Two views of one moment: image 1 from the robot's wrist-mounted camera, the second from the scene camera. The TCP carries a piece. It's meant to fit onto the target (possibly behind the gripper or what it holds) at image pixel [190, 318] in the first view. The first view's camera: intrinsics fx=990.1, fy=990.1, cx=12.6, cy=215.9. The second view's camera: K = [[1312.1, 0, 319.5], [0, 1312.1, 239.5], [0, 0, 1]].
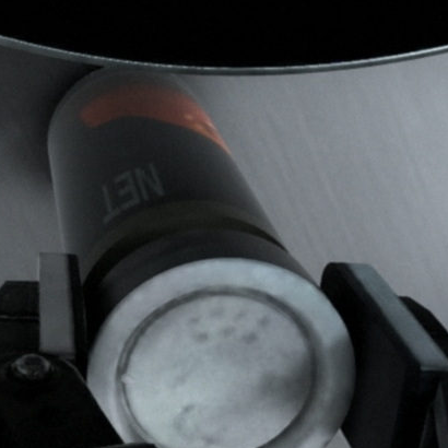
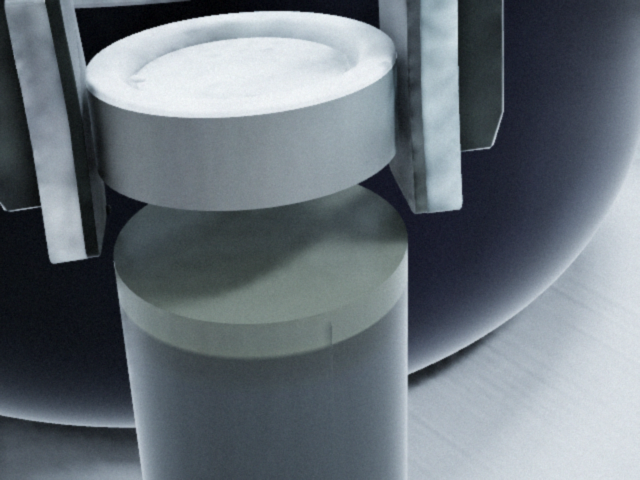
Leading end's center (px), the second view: [248, 147]
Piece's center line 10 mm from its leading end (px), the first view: [215, 376]
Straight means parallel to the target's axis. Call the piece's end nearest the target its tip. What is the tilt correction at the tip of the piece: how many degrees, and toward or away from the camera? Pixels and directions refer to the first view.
5° toward the camera
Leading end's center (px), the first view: [203, 345]
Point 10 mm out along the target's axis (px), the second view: [255, 175]
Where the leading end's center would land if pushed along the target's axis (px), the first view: [189, 304]
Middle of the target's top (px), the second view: [260, 239]
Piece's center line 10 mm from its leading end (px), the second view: [241, 76]
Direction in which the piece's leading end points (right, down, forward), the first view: [-0.01, -0.34, 0.94]
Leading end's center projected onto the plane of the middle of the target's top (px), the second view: [254, 230]
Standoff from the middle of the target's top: 0.0129 m
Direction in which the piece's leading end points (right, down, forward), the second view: [0.06, 0.90, 0.44]
